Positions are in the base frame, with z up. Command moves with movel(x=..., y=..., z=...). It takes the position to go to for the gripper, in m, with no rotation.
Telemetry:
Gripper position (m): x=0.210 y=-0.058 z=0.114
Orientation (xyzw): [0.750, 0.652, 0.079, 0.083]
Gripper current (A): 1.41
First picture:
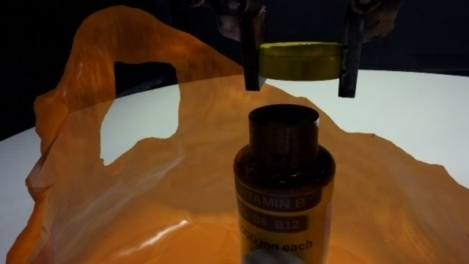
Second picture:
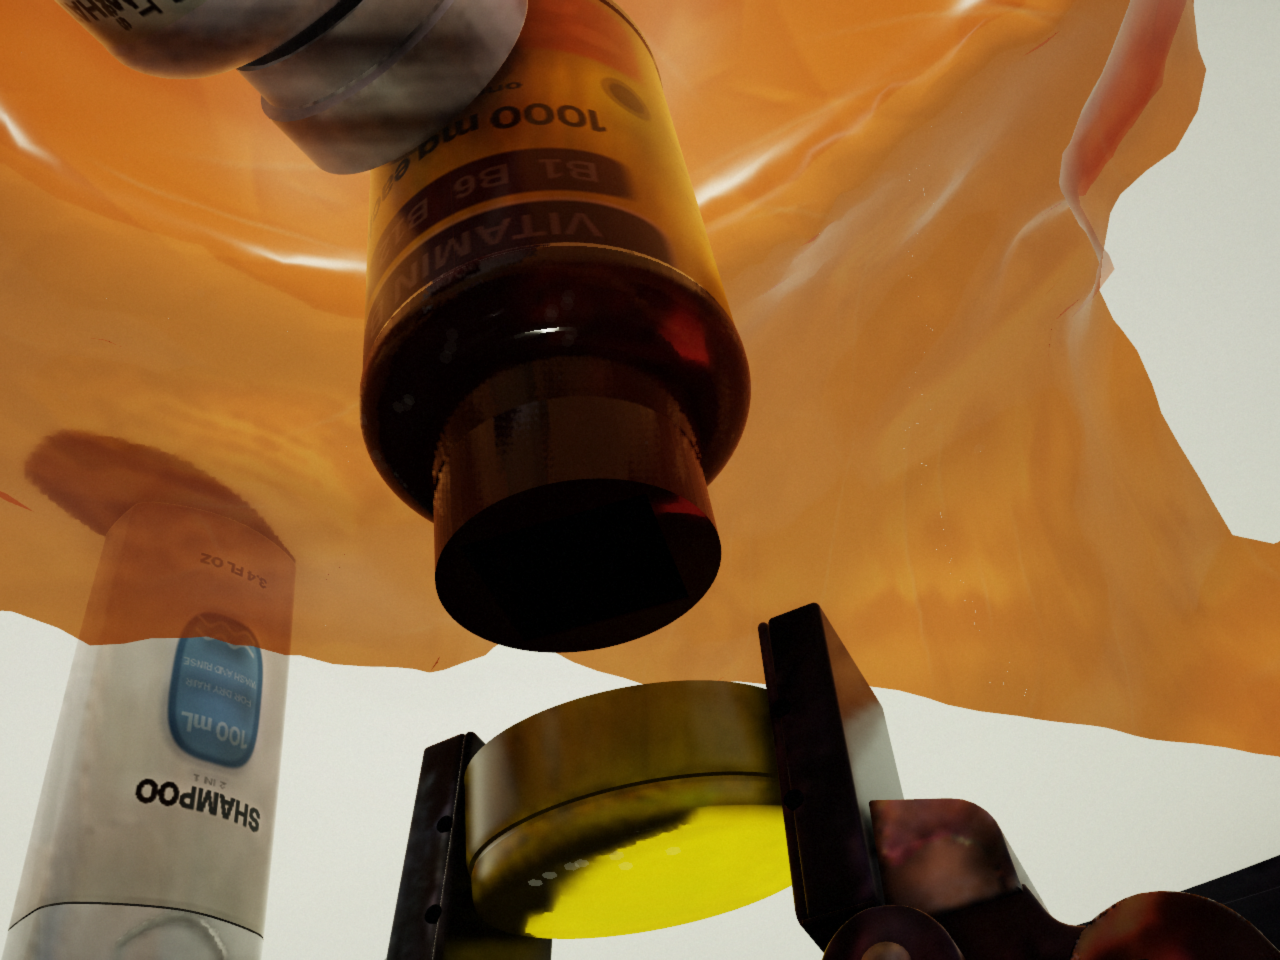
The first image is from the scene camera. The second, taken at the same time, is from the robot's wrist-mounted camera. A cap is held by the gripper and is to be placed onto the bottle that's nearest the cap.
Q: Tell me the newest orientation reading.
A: [0.750, 0.652, 0.079, 0.083]
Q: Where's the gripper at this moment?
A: x=0.210 y=-0.058 z=0.114
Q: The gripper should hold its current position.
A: movel(x=0.210, y=-0.058, z=0.114)
